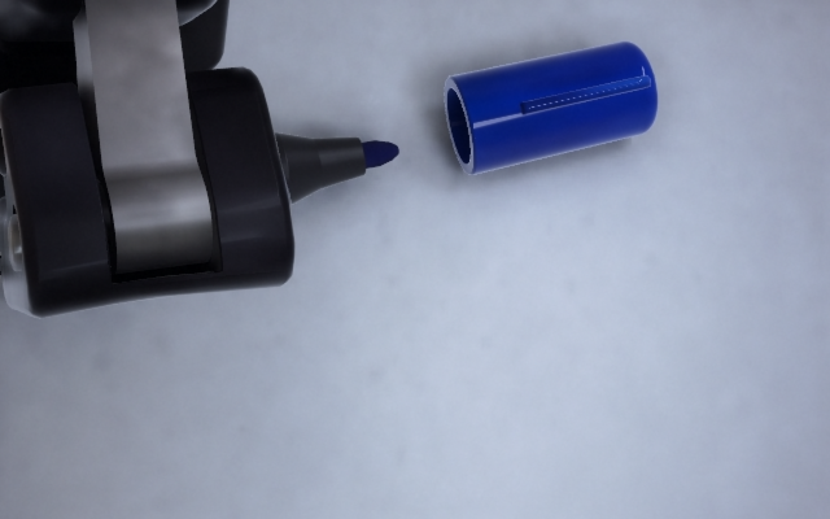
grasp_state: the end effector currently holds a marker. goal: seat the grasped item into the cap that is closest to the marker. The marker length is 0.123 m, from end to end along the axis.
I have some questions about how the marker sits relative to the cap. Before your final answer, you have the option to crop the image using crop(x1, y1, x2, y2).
crop(250, 40, 510, 300)
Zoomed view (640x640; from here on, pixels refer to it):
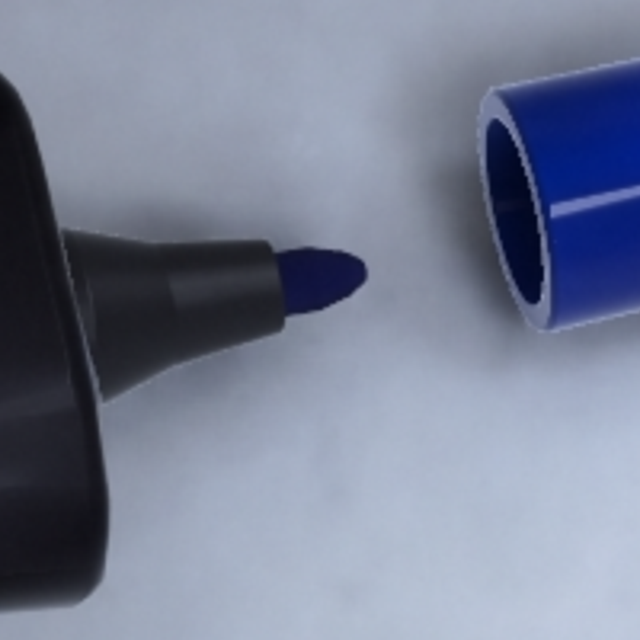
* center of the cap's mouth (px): [514, 212]
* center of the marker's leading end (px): [367, 270]
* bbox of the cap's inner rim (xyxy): [486, 118, 543, 305]
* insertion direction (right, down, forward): [0.96, -0.23, 0.17]
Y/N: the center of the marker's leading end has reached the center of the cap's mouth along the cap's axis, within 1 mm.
no
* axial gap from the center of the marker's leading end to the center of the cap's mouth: 11 mm
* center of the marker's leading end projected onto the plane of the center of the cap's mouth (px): [514, 237]
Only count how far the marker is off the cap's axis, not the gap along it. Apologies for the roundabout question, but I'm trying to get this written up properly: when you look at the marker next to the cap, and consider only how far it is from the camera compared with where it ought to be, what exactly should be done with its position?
Move it closer to the camera
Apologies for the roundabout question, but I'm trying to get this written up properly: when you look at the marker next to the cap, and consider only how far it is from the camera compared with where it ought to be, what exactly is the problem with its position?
It's too far from the camera
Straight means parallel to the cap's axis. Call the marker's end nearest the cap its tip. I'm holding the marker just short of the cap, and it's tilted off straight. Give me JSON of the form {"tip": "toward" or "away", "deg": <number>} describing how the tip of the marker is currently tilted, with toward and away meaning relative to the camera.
{"tip": "away", "deg": 4}
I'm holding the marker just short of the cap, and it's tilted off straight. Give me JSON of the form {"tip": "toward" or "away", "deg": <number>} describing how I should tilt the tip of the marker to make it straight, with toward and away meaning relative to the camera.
{"tip": "toward", "deg": 4}
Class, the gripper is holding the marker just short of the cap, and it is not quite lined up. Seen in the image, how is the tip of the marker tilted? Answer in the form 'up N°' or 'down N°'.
down 3°
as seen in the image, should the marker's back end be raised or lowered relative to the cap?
it should be lowered.
